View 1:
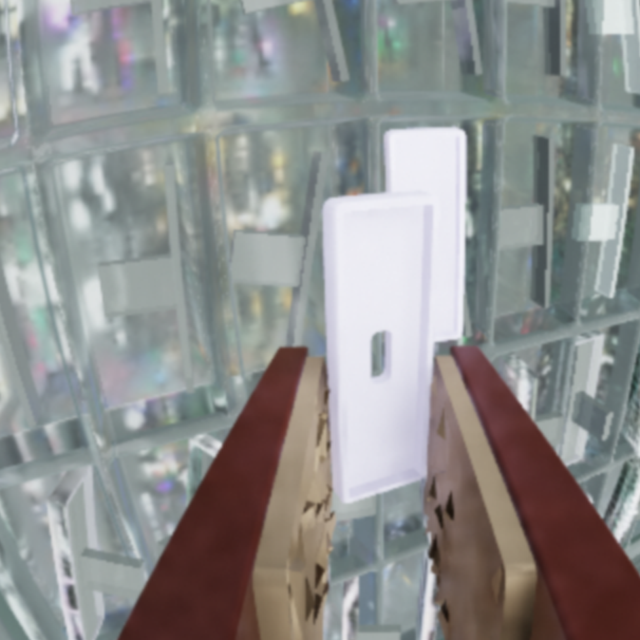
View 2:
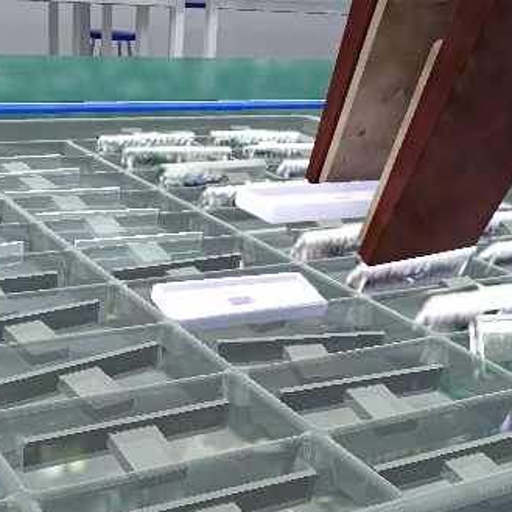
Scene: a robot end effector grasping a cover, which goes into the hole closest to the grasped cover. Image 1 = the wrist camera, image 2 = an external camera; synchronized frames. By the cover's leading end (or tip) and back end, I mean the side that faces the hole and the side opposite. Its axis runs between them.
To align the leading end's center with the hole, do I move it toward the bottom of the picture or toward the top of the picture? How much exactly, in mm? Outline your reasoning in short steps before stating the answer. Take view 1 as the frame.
Leading end at [374, 352], hole at [304, 267]
Gap along the axis ≈ 22.1 mm
Pushed straight in, it lands at [304, 293]
Its miss has a component of 26.8 px toward the bottom of the picture
Scale that way ≈ 6.61 px/mm
Offset = 26.8 / 6.61 = 4.1 mm
=> 4.1 mm up
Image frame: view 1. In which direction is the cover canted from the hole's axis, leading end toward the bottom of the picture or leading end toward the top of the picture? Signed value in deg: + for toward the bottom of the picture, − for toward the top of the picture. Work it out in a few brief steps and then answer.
Leading end at [374, 352]
10 mm back along its center line: [420, 390]
If it were straight, that would be at [420, 390]
The difference has a component of 0.2 px toward the bottom of the picture
At about 8.8 px/mm, that's 0.2 / 8.8 = 0.0 mm
Its back end leans asin(0.0 / 10) = 0° that way
=> 0
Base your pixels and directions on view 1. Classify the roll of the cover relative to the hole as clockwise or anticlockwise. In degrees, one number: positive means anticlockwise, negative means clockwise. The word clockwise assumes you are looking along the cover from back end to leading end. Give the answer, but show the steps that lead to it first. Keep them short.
Across its leading end, its midline runs from [325, 362] to [420, 342]
Matched to the hole, that would run from [325, 363] to [420, 341]
So it's rolled about 1° clockwise
=> -1
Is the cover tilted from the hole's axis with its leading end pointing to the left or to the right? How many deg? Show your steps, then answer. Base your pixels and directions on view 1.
Leading end at [374, 352]
10 mm back along its center line: [420, 390]
If it were straight, that would be at [420, 390]
The difference has a component of 0.1 px to the right
At about 8.86 px/mm, that's 0.1 / 8.86 = 0.0 mm
Its back end leans asin(0.0 / 10) = 0° that way
=> 0°
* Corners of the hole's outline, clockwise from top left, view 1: [218, 129], [368, 117], [373, 377], [248, 409]
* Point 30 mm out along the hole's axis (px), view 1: [413, 345]
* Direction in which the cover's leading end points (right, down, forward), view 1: [-0.45, -0.44, 0.78]
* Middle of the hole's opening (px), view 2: [306, 329]
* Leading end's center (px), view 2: [339, 209]
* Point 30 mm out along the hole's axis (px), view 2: [325, 164]
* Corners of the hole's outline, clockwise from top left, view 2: [178, 322], [360, 297], [430, 335], [239, 367]
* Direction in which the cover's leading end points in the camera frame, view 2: [-0.08, 0.91, 0.40]
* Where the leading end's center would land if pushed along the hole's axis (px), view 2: [325, 326]
